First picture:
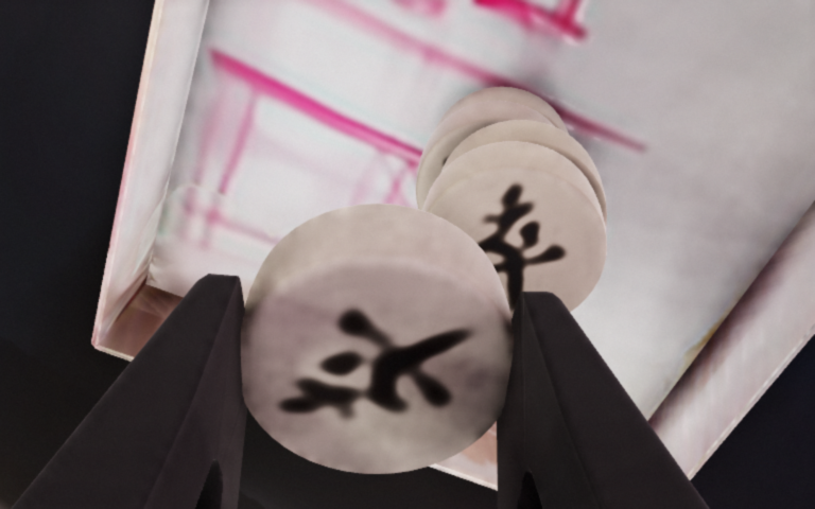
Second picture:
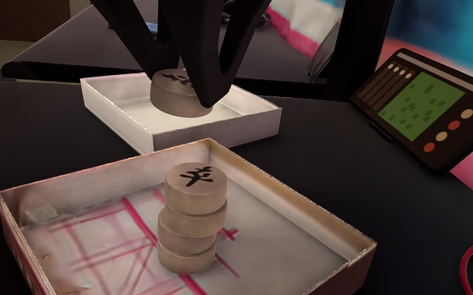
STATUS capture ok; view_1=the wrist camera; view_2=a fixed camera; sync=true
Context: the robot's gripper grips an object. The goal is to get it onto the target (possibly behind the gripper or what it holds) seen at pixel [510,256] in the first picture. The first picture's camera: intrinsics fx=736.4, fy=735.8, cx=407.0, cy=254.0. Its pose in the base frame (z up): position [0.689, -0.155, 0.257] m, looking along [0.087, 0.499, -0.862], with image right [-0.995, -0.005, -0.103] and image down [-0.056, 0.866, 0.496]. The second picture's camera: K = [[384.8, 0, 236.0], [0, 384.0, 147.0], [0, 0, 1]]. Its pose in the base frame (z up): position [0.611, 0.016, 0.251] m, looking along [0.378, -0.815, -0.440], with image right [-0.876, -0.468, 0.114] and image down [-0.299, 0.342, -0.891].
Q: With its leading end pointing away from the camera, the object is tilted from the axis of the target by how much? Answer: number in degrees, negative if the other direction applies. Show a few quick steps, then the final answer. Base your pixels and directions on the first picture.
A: Leading end at (378, 312)
10 mm back along its center line: (376, 374)
If it were straight, that would be at (363, 373)
The difference has a component of 0.7 px away from the camera
At about 8.41 px/mm, that's 0.7 / 8.41 = 0.1 mm
Its back end leans asin(0.1 / 10) = 1° that way, so its leading end points toward the camera
Answer: -1
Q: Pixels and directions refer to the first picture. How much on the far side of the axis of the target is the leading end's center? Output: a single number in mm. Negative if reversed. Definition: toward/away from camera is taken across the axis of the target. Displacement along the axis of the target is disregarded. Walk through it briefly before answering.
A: The first picture: leading end at (378, 312), target at (510, 256)
The second picture: leading end at (181, 103), target at (196, 176)
Let g be the gap along the axis, d the offset away from the first picture's camera, and s the offset to the right in the first picture
s ≈ -15.1 mm
In the first picture it looks 5.4 mm out along the axis: 0.5 g + 0.86 d + 0.13 s = 5.4
In the second picture it looks 30.0 mm out along the axis: 0.86 g - 0.43 d - 0.28 s = 30.0
Solving: g = 26.5 mm, d = -6.9 mm
Answer: -6.9
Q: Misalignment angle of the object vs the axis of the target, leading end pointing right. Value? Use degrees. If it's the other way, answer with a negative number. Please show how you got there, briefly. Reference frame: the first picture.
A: Leading end at (378, 312)
10 mm back along its center line: (376, 374)
If it were straight, that would be at (363, 373)
The difference has a component of 13.1 px right
At about 10.71 px/mm, that's 13.1 / 10.71 = 1.2 mm
Its back end leans asin(1.2 / 10) = 7° that way, so its leading end points left
Answer: -7
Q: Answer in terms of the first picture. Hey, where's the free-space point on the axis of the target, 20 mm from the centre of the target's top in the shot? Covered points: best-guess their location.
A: (513, 342)
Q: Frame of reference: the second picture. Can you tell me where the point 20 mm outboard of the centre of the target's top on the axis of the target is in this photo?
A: (200, 133)
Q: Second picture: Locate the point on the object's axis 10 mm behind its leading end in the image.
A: (185, 81)
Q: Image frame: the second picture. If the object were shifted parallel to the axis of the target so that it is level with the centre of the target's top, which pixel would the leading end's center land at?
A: (178, 159)
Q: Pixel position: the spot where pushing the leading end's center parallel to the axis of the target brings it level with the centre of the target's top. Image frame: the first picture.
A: (405, 202)
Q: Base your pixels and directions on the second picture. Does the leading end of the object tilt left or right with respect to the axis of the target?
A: left
